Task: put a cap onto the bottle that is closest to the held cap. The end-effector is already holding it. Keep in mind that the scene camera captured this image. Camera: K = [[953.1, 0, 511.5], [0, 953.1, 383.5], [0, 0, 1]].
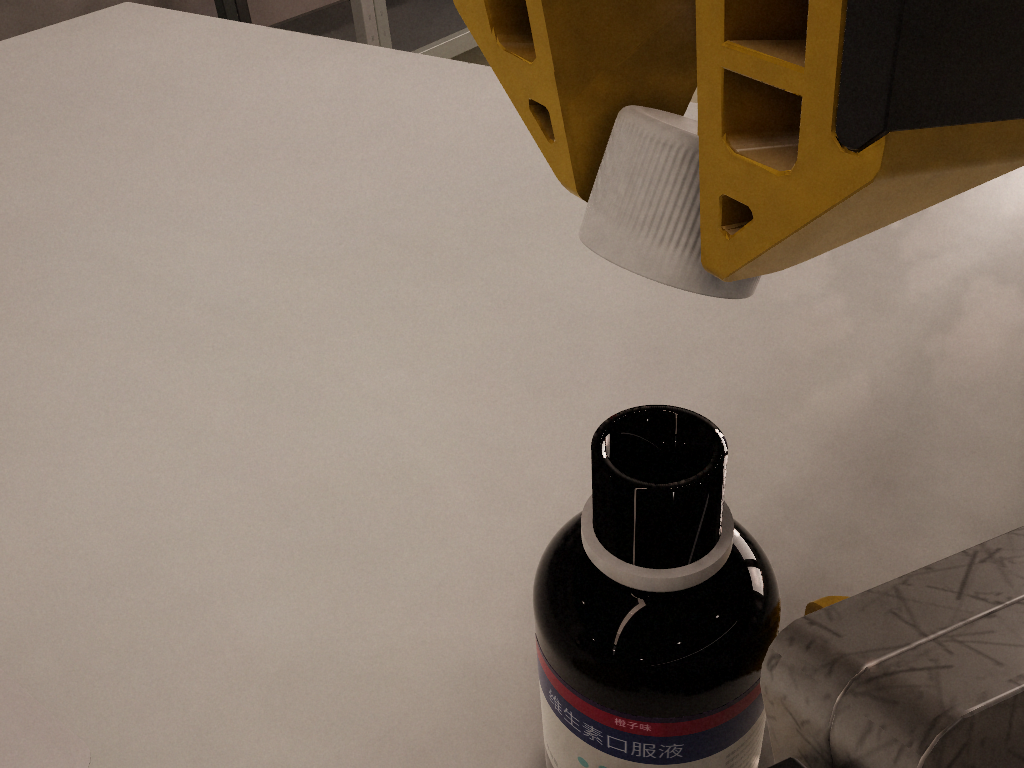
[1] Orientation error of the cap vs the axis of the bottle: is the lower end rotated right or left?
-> Left
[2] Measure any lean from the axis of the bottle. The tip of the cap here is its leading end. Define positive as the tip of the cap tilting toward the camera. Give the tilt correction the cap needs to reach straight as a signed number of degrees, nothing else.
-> -16
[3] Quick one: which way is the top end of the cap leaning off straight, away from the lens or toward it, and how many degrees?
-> Away from the lens, 16°
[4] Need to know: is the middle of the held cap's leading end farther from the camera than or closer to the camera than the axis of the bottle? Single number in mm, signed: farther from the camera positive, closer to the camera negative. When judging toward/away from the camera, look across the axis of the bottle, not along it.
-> 0
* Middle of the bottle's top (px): (658, 446)
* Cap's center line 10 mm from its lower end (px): (689, 197)
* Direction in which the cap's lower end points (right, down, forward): [-0.28, 0.88, 0.38]
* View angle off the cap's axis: 78 degrees
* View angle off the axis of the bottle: 50 degrees
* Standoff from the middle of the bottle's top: 36 mm
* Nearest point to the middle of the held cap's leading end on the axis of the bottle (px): (664, 260)
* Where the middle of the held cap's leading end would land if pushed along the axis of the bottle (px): (659, 447)
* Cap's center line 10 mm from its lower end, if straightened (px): (667, 200)
